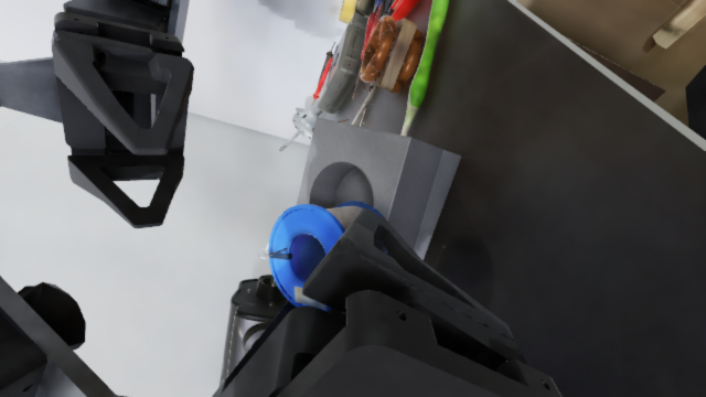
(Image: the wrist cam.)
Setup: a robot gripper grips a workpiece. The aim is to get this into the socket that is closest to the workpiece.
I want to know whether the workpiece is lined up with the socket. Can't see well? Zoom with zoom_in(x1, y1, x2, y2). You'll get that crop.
zoom_in(220, 107, 510, 397)
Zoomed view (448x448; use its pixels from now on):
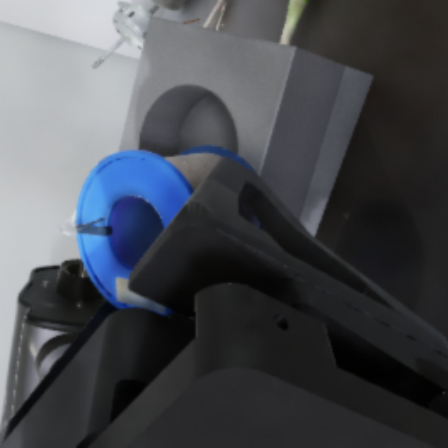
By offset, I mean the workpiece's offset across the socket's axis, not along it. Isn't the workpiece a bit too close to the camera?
Yes
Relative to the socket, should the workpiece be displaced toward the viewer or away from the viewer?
Away from the viewer
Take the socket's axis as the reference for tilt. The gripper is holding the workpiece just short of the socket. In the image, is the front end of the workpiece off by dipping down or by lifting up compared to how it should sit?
up
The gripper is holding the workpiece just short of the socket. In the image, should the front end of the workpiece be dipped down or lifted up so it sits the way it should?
down
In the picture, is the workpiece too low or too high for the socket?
It's too low in the picture.
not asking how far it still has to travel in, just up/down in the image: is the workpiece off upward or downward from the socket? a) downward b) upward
a
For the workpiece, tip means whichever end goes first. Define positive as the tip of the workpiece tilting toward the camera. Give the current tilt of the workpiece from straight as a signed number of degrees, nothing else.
-3
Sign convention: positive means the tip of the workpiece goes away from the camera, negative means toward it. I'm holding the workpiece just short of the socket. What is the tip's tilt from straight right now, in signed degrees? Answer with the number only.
3
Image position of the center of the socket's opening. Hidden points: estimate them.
(184, 148)
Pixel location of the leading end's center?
(211, 210)
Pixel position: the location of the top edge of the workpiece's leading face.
(204, 145)
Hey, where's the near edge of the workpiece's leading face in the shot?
(270, 209)
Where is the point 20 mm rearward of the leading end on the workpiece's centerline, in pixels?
(177, 220)
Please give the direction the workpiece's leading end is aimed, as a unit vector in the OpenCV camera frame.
[0.55, -0.05, 0.83]
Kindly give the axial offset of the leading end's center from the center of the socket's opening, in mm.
3 mm
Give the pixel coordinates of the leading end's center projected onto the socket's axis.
(179, 148)
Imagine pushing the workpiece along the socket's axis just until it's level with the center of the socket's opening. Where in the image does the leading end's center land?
(215, 209)
